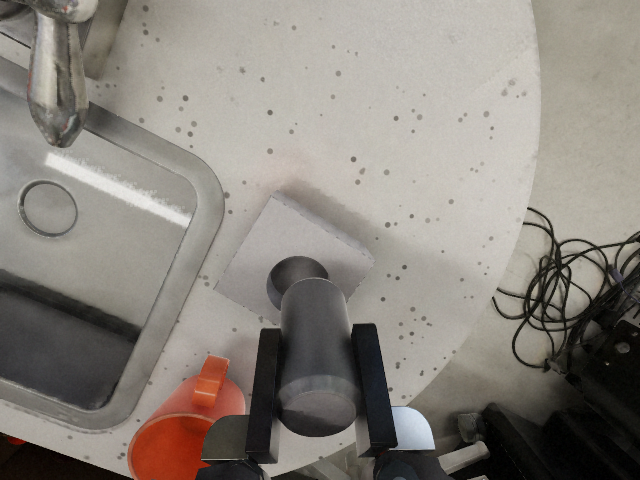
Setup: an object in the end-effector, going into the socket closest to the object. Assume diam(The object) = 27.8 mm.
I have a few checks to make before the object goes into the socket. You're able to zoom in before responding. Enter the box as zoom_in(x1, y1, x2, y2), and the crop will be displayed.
zoom_in(180, 210, 430, 460)
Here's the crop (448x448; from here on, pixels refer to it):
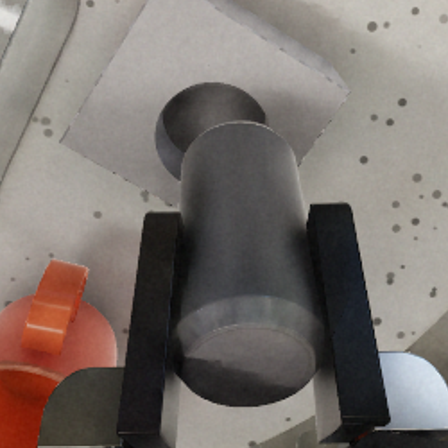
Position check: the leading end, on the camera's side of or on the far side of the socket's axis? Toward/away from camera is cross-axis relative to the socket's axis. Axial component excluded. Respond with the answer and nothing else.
far side
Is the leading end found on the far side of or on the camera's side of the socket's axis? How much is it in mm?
1.7 mm to the far side
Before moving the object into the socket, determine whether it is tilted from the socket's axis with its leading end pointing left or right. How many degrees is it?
1° left
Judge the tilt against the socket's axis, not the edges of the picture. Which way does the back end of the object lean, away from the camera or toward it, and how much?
Away from the camera, 16 degrees.
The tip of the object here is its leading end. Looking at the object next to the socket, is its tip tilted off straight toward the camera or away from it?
Its tip is tilted off toward the camera.
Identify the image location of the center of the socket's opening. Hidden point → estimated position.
(212,137)
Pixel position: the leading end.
(238,159)
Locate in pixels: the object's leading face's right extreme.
(288,158)
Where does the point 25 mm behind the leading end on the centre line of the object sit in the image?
(242,235)
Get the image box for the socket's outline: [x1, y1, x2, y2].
[154, 82, 270, 190]
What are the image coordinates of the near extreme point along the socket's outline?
(212,82)
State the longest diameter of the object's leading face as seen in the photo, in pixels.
100
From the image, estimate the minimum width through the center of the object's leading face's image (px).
78
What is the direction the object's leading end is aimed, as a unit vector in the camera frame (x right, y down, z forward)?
[-0.05, -0.48, 0.88]
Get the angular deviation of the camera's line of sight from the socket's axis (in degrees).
21
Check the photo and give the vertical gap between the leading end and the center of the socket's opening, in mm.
10.2
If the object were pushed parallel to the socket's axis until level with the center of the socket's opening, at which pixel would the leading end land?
(237,143)
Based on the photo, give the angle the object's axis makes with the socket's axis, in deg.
16
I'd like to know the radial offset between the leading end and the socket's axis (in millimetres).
6.8
